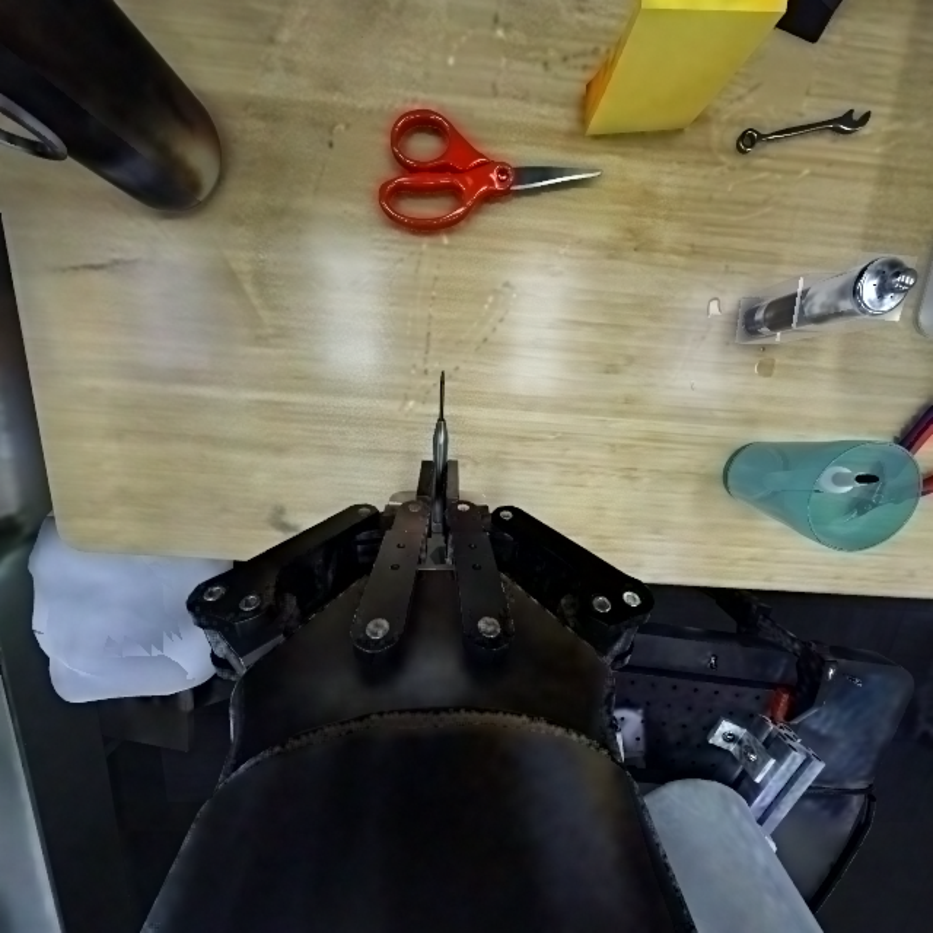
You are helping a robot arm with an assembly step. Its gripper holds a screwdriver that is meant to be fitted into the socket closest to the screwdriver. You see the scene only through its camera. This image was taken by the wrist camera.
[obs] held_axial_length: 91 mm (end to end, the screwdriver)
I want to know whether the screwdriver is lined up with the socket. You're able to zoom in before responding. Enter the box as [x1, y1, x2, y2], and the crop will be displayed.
[360, 430, 510, 580]
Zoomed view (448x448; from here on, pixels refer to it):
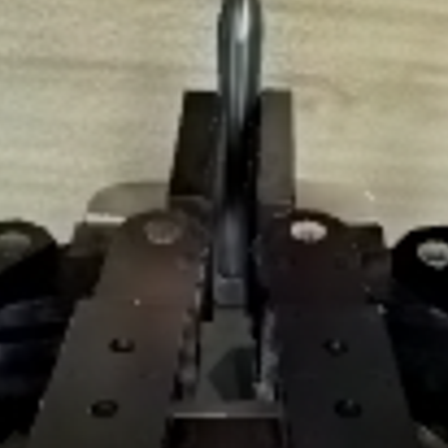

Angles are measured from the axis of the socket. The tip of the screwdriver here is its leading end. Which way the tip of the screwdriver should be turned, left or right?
It should be turned to the right.

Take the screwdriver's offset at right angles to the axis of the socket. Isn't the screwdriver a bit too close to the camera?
No

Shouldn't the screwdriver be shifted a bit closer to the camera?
Yes

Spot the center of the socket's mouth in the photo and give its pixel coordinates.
(249, 372)

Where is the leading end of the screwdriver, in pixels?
(232, 297)

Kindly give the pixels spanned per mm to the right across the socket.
5.1

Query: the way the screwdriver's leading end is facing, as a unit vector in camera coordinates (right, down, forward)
[-0.07, 0.86, 0.50]

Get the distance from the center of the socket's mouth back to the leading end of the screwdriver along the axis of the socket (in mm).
15.0 mm

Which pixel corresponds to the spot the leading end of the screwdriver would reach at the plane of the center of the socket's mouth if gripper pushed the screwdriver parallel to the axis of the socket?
(241, 353)

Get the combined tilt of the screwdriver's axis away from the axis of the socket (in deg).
8 degrees
